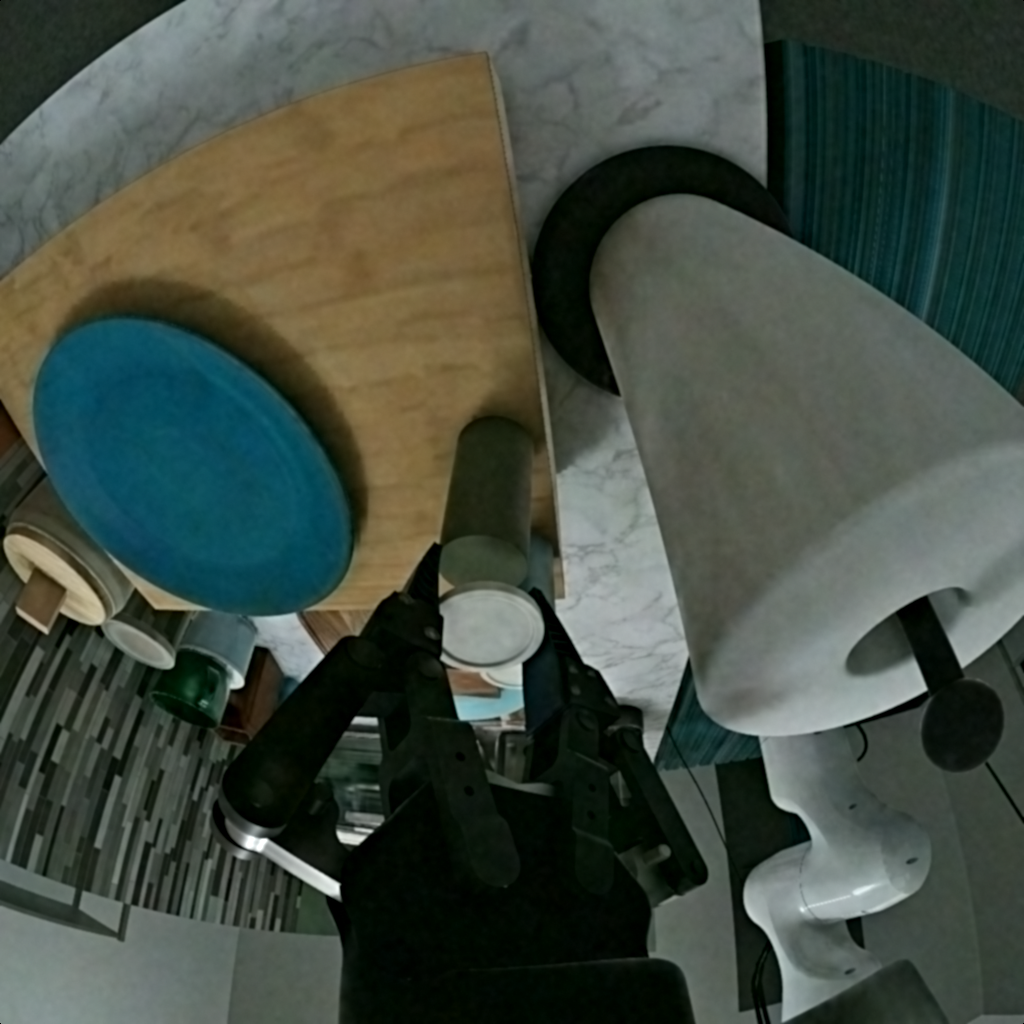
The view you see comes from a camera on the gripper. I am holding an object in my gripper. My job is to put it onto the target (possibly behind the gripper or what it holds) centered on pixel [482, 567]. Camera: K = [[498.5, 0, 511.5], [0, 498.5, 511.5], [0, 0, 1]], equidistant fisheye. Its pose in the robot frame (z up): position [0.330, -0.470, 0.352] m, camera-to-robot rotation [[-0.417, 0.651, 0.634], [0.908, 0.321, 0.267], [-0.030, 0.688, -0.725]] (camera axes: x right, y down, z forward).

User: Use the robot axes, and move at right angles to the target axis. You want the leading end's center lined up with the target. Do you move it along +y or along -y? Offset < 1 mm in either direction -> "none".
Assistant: none

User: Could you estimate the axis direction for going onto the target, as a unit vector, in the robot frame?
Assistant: [0.00, 0.00, -1.00]

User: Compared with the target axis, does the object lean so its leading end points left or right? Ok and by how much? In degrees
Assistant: left, 4 degrees

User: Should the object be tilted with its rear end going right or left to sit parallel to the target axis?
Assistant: left

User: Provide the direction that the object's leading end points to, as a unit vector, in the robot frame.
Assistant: [0.24, 0.01, -0.97]

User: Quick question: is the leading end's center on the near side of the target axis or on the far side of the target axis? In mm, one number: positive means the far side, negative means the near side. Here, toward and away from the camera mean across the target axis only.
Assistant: -6.4

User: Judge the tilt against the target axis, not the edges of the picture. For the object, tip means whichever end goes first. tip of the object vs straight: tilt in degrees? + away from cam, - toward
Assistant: +13°

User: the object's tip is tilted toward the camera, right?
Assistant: no
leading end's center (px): (484, 624)
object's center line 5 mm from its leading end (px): (484, 634)
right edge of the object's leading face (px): (541, 626)
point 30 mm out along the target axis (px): (476, 627)
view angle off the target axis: 50 degrees
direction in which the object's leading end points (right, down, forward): [-0.06, -0.51, 0.86]
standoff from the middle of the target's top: 32.5 mm
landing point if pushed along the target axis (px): (489, 557)
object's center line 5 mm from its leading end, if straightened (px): (483, 636)
